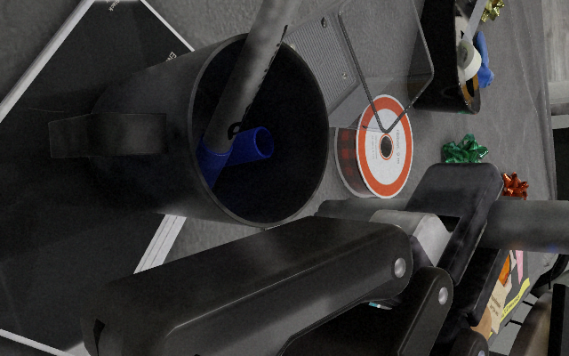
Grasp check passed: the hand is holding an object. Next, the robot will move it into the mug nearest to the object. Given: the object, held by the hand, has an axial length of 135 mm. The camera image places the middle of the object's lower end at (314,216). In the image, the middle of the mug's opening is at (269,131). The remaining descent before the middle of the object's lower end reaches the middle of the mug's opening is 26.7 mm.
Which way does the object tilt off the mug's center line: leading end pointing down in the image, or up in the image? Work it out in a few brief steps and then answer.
Leading end at (314,216)
50 mm back along its center line: (431,221)
If it were straight, that would be at (437,225)
The difference has a component of 5.3 px up in the image
At about 3.25 px/mm, that's 5.3 / 3.25 = 1.6 mm
Its tail end leans asin(1.6 / 50) = 2° that way, so its leading end points down in the image
Answer: down
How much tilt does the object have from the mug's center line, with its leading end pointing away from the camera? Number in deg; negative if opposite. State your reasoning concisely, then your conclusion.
Leading end at (314,216)
50 mm back along its center line: (431,221)
If it were straight, that would be at (437,225)
The difference has a component of 5.1 px toward the camera
At about 1.56 px/mm, that's 5.1 / 1.56 = 3.3 mm
Its tail end leans asin(3.3 / 50) = 4° that way, so its leading end points away from the camera
Answer: 4
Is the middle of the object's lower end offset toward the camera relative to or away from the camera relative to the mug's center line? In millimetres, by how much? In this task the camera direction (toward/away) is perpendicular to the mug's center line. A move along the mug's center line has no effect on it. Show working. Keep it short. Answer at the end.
Leading end at (314,216), mug at (269,131)
Gap along the axis ≈ 26.7 mm
Pushed straight in, it lands at (267,212)
Its miss has a component of 2.8 px toward the camera
Scale that way ≈ 1.7 px/mm
Offset = 2.8 / 1.7 = 1.6 mm
Answer: 1.6 mm toward
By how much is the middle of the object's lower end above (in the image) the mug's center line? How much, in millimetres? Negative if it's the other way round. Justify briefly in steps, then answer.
Leading end at (314,216), mug at (269,131)
Gap along the axis ≈ 26.7 mm
Pushed straight in, it lands at (267,212)
Its miss has a component of 81.0 px down in the image
Scale that way ≈ 2.35 px/mm
Offset = 81.0 / 2.35 = 34.5 mm
Answer: -34.5
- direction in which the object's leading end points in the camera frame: [-0.66, 0.03, 0.75]
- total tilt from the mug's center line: 4°
